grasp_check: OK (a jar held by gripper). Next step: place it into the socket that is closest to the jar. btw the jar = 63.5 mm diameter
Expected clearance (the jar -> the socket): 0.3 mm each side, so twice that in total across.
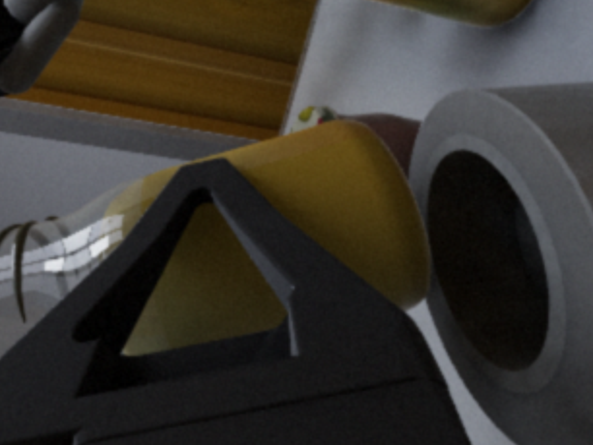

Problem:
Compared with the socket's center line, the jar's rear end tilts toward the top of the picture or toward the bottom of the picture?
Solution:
Down

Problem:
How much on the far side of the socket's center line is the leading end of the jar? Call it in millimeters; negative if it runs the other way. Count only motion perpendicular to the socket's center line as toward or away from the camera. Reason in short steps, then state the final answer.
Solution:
Leading end at x=386, y=203, socket at x=473, y=251
Gap along the axis ≈ 23.7 mm
Pushed straight in, it lands at x=456, y=199
Its miss has a component of 5.8 px further from the camera
Scale that way ≈ 1.54 px/mm
Offset = 5.8 / 1.54 = 3.8 mm
So: 3.8

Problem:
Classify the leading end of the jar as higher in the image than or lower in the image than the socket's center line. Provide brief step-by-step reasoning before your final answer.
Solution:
Leading end at x=386, y=203, socket at x=473, y=251
Gap along the axis ≈ 23.7 mm
Pushed straight in, it lands at x=456, y=199
Its miss has a component of 53.5 px toward the top of the picture
Scale that way ≈ 3.25 px/mm
Offset = 53.5 / 3.25 = 16.5 mm
So: Higher
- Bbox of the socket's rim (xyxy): [427, 149, 549, 370]
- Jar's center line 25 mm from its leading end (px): x=315, y=224
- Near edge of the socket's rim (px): x=542, y=255
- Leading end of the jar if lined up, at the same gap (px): x=398, y=256
